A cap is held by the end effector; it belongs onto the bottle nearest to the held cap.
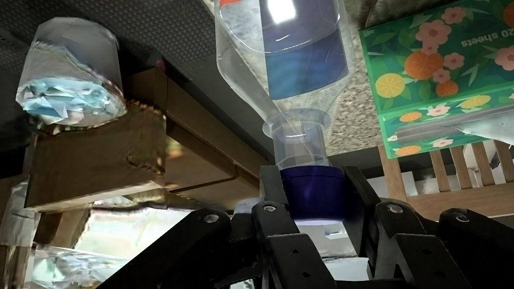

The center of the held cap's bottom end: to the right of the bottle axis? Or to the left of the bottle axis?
Right
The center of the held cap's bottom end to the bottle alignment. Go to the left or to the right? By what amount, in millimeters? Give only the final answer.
Left, 2.8 mm
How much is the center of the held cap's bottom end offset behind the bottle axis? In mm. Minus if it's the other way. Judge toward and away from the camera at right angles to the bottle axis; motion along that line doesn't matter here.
-7.3
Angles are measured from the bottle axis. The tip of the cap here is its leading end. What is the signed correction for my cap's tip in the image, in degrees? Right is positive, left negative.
-5°
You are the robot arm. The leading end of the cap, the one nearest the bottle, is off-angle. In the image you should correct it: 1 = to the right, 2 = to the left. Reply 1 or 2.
2
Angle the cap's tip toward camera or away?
away
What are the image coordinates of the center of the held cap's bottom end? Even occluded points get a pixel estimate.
(309, 173)
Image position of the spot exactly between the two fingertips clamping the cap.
(306, 188)
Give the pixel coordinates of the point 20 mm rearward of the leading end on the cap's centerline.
(311, 221)
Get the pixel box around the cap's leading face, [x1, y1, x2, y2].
[275, 165, 344, 181]
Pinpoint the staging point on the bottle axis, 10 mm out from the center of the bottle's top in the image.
(304, 184)
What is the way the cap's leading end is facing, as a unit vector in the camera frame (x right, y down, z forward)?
[0.00, -0.95, 0.31]
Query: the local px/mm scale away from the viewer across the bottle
0.7
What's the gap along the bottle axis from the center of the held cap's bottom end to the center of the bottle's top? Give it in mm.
7.9 mm
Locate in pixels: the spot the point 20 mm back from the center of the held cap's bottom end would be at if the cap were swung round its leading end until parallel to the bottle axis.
(316, 220)
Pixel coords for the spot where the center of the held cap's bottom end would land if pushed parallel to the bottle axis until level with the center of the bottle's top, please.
(307, 156)
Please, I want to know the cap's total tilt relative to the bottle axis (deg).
7°
